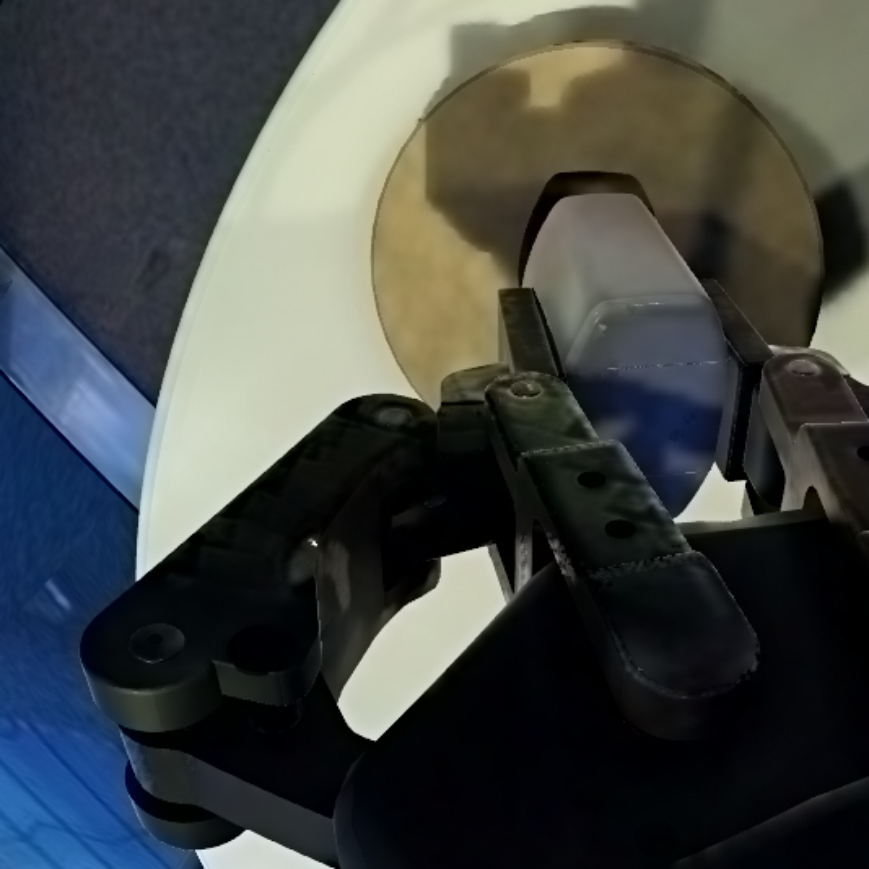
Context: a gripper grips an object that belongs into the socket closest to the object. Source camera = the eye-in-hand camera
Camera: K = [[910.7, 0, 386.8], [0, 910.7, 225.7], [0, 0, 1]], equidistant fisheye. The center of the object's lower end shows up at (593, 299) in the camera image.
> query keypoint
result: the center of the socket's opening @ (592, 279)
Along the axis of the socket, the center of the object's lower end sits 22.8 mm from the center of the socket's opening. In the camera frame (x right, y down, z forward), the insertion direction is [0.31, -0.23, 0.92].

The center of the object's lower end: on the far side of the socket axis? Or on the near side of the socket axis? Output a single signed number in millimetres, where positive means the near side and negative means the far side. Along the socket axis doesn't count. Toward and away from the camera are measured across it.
+3

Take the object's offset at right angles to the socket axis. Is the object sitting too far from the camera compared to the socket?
No

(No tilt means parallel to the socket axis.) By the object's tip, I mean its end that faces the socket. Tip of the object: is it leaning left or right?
Left.

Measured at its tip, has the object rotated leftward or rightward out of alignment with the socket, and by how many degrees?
Leftward, 19°

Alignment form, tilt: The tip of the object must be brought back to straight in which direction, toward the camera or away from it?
The tip must be brought back 7° away from the camera.

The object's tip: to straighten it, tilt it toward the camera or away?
Away, by 7°.

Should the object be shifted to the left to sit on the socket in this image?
Yes

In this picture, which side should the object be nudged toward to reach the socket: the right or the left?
It should be nudged toward the left.
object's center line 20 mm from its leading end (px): (614, 353)
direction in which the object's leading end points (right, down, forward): [0.01, -0.41, 0.91]
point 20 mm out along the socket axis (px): (582, 307)
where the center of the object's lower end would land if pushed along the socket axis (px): (603, 268)
